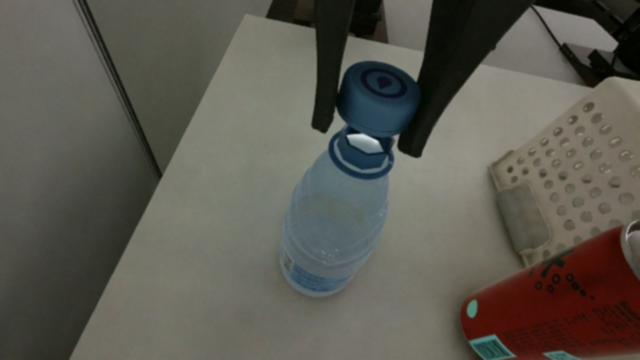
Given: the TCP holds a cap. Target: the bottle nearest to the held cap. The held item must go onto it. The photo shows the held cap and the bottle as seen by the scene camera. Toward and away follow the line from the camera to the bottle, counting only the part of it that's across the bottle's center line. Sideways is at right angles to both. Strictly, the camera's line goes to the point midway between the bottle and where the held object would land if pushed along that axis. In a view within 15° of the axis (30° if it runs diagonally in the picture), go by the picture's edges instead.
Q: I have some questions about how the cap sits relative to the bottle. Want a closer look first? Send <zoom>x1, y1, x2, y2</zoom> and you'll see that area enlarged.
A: <zoom>300, 50, 440, 190</zoom>
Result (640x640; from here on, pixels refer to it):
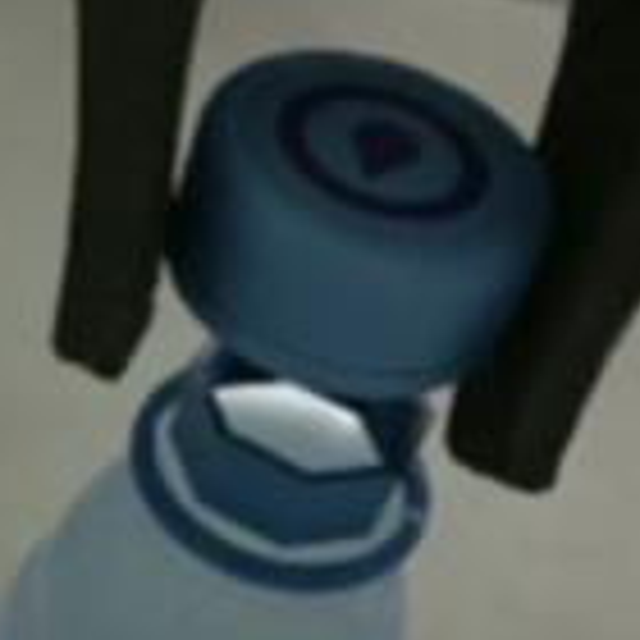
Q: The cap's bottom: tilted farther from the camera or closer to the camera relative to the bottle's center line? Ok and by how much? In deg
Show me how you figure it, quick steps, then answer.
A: Bottom at (332, 274)
10 mm back along its center line: (369, 182)
If it were straight, that would be at (369, 182)
The difference has a component of 0.0 px farther from the camera
At about 6.84 px/mm, that's 0.0 / 6.84 = 0.0 mm
Its top leans asin(0.0 / 10) = 0° that way
Answer: 0°
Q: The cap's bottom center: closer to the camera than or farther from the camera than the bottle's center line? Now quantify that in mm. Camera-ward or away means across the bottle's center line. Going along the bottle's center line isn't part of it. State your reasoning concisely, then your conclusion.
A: Bottom at (332, 274), bottle at (313, 389)
Gap along the axis ≈ 15.0 mm
Pushed straight on, it lands at (284, 391)
Its miss has a component of 12.8 px closer to the camera
Scale that way ≈ 6.78 px/mm
Offset = 12.8 / 6.78 = 1.9 mm
Answer: 1.9 mm closer
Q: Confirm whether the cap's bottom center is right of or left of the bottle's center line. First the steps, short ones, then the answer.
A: Bottom at (332, 274), bottle at (313, 389)
Gap along the axis ≈ 15.0 mm
Pushed straight on, it lands at (284, 391)
Its miss has a component of 26.2 px left
Scale that way ≈ 10.07 px/mm
Offset = 26.2 / 10.07 = 2.6 mm
Answer: Left
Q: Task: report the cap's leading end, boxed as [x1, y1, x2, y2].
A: [163, 165, 498, 400]
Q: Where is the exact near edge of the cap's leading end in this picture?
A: (286, 381)
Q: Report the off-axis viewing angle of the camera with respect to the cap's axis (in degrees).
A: 53
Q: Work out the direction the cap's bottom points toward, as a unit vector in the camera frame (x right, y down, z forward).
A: [-0.17, 0.58, 0.79]
